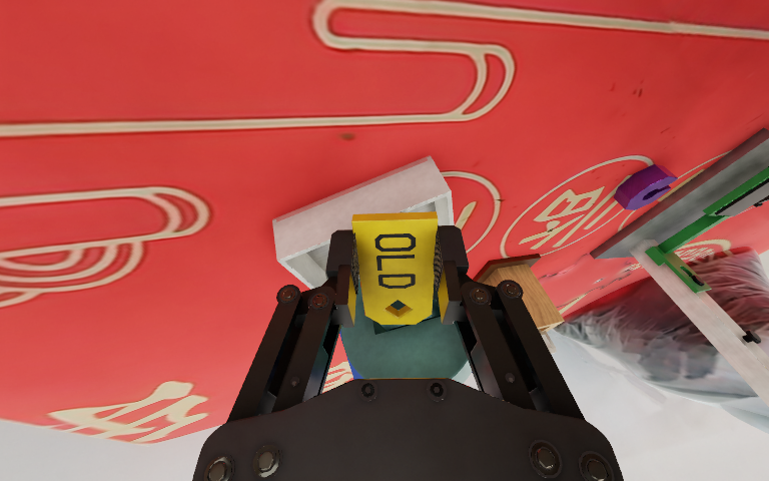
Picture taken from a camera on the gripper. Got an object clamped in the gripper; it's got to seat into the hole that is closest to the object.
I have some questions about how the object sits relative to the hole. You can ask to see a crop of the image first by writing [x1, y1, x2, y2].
[290, 180, 520, 410]
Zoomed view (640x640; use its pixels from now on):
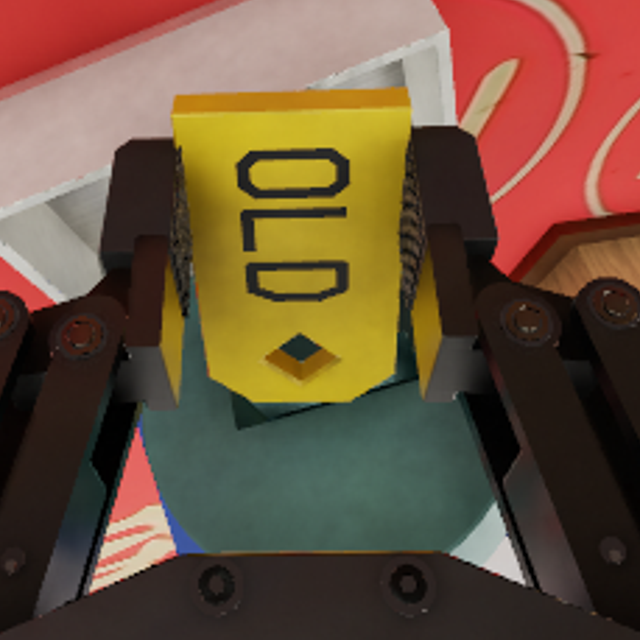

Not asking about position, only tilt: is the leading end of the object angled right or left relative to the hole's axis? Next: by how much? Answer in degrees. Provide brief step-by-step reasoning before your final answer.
Leading end at (301, 390)
50 mm back along its center line: (292, 156)
If it were straight, that would be at (209, 278)
The difference has a component of 73.4 px right
At about 7.69 px/mm, that's 73.4 / 7.69 = 9.5 mm
Its rear end leans asin(9.5 / 50) = 11° that way, so its leading end points left
Final answer: 11 degrees left

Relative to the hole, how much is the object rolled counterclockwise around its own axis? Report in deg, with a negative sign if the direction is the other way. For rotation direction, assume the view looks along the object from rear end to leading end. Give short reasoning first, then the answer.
Across its leading end, its midline runs from (245, 391) to (358, 389)
Matched to the hole, that would run from (246, 399) to (357, 382)
So it's rolled about 10° clockwise
Final answer: -10

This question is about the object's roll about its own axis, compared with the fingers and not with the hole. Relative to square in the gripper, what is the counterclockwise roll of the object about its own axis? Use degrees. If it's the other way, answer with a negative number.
-1

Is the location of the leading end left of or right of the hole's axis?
left

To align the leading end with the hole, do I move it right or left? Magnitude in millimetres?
1.8 mm right

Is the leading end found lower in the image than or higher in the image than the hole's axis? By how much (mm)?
3.9 mm lower

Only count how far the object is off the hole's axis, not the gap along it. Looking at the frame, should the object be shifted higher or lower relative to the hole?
Higher

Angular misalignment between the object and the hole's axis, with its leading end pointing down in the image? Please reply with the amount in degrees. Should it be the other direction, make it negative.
21

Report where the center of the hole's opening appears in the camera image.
(321, 380)

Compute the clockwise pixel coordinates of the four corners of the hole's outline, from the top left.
(227, 382), (406, 330), (421, 378), (236, 431)

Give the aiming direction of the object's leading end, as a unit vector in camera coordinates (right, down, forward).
[0.05, 0.78, 0.62]

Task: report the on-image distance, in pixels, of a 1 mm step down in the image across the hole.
5.5

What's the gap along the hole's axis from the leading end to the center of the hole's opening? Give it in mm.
8.6 mm

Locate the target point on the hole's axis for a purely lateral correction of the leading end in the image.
(311, 366)

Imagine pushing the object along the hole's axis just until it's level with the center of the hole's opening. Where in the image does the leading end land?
(312, 403)
